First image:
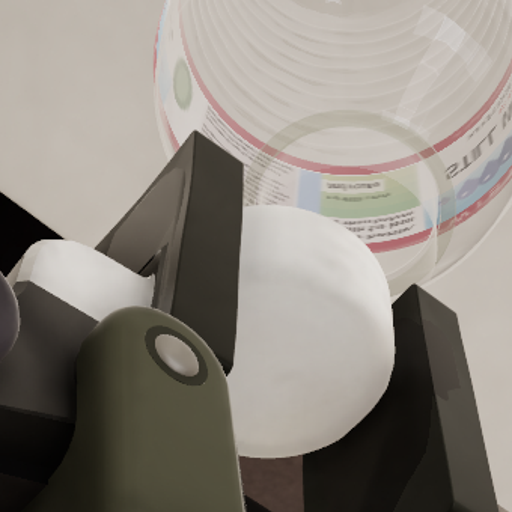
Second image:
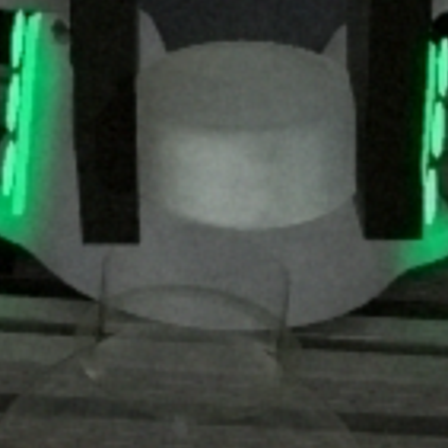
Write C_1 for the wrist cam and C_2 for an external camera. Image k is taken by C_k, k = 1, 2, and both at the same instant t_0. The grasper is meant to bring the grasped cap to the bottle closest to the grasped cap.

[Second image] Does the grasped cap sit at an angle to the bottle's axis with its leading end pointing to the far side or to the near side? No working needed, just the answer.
Far side

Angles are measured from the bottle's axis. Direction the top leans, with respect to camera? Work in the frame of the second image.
Toward the camera.

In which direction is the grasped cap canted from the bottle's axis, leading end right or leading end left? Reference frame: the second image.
Right

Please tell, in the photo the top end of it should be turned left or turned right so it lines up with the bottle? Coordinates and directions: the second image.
right

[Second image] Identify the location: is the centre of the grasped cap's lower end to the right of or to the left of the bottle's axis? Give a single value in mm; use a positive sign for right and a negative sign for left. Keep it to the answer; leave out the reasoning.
+4.3

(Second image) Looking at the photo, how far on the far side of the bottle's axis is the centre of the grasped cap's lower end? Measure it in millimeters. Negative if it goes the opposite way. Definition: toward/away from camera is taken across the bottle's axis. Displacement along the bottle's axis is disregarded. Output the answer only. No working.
+7.8
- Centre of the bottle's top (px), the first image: (344, 250)
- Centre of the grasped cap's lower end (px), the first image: (268, 309)
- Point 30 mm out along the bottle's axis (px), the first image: (334, 394)
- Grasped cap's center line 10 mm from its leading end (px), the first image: (267, 360)
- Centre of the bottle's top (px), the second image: (196, 272)
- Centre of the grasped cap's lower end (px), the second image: (243, 170)
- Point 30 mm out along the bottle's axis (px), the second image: (220, 36)
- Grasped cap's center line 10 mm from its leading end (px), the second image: (244, 95)
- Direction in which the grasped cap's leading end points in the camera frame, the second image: [0.02, 0.93, 0.37]
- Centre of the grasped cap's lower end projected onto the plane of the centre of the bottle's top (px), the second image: (235, 243)
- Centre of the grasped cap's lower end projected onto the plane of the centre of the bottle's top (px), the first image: (275, 267)
